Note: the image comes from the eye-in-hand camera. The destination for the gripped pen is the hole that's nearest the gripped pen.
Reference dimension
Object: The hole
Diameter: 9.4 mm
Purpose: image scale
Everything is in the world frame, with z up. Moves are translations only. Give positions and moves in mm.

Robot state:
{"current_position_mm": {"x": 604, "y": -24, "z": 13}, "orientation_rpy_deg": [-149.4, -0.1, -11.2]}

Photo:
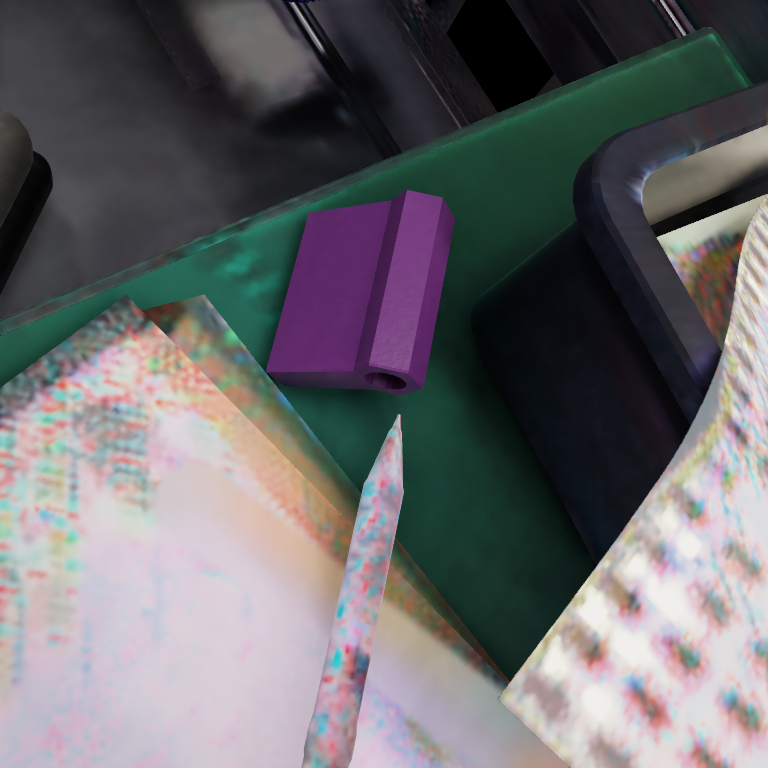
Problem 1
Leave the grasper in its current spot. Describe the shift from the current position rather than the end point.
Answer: {"x": 0, "y": 0, "z": 0}
